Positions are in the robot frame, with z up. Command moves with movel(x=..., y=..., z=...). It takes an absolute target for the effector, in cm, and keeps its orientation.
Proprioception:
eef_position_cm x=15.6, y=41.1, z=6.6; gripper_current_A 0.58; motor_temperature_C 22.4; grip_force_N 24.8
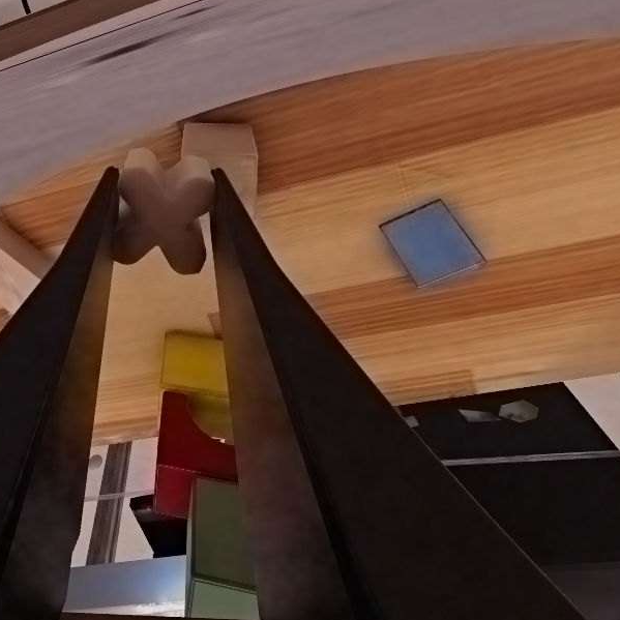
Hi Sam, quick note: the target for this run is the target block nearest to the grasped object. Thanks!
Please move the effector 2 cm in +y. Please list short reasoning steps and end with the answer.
Now at x=15.6, y=41.1, z=6.6
Move by x=0.0, y=2.0, z=0.0
x: 15.6 + 0.0 = 15.6
y: 41.1 + 2.0 = 43.1
z: 6.6 + 0.0 = 6.6
So: movel(x=15.6, y=43.1, z=6.6)
